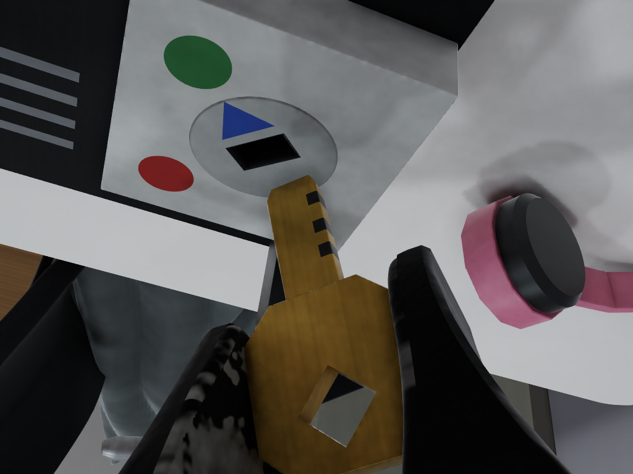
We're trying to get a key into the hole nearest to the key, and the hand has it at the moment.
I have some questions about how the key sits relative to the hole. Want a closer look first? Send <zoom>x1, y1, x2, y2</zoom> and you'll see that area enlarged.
<zoom>120, 90, 430, 400</zoom>
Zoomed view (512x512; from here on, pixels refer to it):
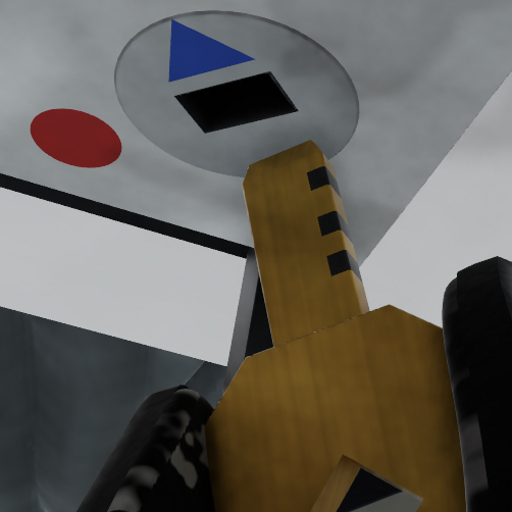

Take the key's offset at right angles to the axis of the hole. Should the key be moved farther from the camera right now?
Yes

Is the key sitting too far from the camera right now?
No

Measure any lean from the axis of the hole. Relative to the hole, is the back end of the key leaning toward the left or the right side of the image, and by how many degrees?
Toward the right side, 17.8 degrees

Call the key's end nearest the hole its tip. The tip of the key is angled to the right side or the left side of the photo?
It is angled to the left side.

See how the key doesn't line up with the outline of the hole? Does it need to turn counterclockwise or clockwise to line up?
counterclockwise

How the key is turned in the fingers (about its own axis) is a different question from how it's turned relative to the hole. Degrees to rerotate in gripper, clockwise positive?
-3.8°
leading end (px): [282, 155]
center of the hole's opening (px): [236, 103]
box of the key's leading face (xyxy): [242, 133, 323, 176]
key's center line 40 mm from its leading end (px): [357, 485]
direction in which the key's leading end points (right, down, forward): [-0.20, -0.83, 0.52]
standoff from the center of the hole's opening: 9 mm
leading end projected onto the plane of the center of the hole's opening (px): [293, 94]
